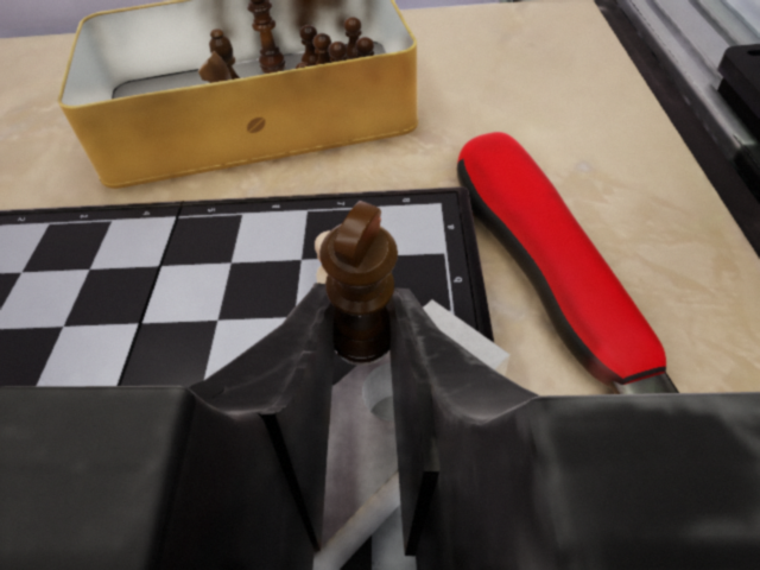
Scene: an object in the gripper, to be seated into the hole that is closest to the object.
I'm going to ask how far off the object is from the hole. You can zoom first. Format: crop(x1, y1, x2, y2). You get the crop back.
crop(190, 130, 570, 510)
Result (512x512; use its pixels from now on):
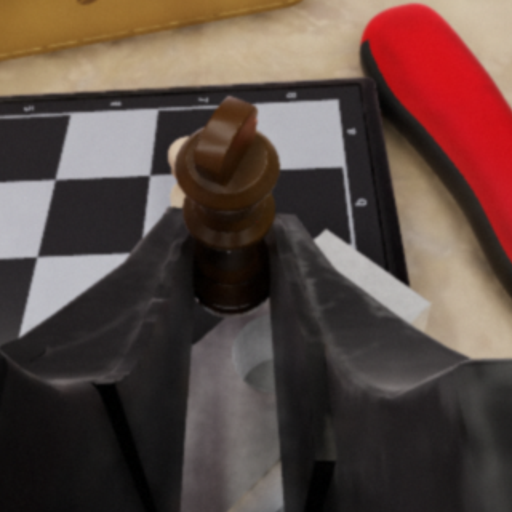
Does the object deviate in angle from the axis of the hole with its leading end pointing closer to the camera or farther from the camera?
farther
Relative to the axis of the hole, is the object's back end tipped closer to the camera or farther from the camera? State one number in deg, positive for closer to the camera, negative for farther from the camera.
9
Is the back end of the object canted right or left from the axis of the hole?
right
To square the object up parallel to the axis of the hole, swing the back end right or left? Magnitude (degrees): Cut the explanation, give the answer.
left, 3°
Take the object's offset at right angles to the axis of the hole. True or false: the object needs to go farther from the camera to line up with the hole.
False
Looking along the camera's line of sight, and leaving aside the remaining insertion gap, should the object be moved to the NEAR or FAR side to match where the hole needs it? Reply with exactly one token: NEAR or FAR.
NEAR
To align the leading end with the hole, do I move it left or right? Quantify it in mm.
right, 7.7 mm
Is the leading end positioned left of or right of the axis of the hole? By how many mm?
left, 7.7 mm
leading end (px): (232, 281)
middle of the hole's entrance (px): (275, 351)
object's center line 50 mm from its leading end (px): (226, 142)
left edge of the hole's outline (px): (231, 357)
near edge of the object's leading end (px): (235, 320)
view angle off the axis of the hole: 28°
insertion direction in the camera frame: [0.06, 0.63, 0.77]
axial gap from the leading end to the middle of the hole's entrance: 17.0 mm
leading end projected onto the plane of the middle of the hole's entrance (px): (238, 322)
